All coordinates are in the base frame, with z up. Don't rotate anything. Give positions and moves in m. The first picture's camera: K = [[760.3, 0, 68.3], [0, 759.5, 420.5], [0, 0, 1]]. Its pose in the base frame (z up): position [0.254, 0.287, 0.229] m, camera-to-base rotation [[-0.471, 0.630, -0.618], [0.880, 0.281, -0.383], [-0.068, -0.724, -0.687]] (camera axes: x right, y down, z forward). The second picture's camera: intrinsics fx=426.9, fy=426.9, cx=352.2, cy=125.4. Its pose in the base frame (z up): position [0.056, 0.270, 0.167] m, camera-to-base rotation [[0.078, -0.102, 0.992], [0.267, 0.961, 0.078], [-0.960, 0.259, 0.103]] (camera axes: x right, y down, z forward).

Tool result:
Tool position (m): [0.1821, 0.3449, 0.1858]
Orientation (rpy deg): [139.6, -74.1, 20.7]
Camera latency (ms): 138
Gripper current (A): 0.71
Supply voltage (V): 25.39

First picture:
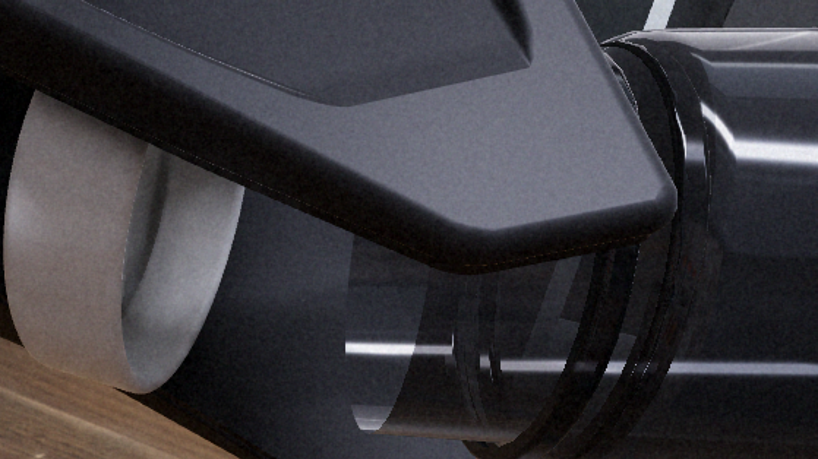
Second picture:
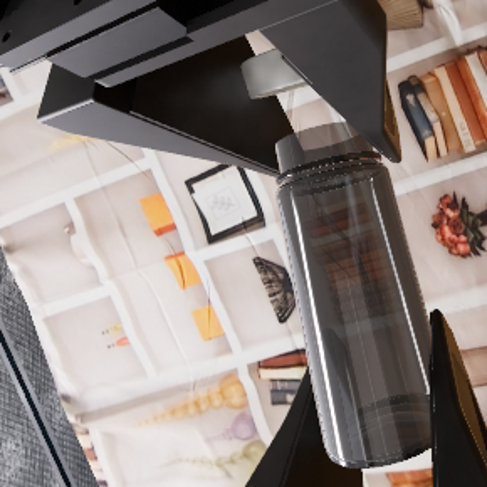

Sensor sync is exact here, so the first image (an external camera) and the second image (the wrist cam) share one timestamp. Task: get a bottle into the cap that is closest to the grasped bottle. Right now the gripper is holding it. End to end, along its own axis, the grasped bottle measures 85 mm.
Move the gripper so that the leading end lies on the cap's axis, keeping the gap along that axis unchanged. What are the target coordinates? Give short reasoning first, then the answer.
Now at [0.1821, 0.3449, 0.1858]
Move by [-0.0007, 0.0000, -0.0001]
x: 0.1821 - 0.0007 = 0.1814
y: 0.3449 + 0.0000 = 0.3449
z: 0.1858 - 0.0001 = 0.1857
So: [0.1814, 0.3449, 0.1857]
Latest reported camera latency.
138 ms
